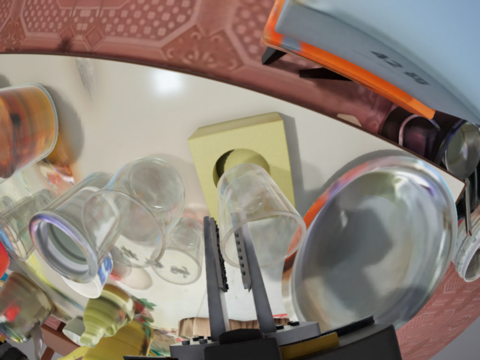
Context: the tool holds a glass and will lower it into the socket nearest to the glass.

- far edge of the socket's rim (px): (240, 201)
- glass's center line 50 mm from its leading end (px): (263, 238)
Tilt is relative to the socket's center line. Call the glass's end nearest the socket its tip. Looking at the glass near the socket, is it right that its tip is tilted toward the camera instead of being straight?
Yes
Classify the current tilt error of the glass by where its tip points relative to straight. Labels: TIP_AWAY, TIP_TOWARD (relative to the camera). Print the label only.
TIP_TOWARD
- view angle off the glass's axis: 39°
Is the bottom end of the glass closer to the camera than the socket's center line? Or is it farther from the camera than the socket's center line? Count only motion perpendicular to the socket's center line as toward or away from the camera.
farther
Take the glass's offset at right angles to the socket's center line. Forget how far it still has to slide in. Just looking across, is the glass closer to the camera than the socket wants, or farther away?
farther away
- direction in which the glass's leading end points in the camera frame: [-0.21, -0.58, 0.79]
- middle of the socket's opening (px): (241, 176)
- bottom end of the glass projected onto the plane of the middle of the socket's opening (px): (243, 180)
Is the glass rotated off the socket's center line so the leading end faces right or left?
left
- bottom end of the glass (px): (243, 184)
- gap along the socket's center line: 7 mm
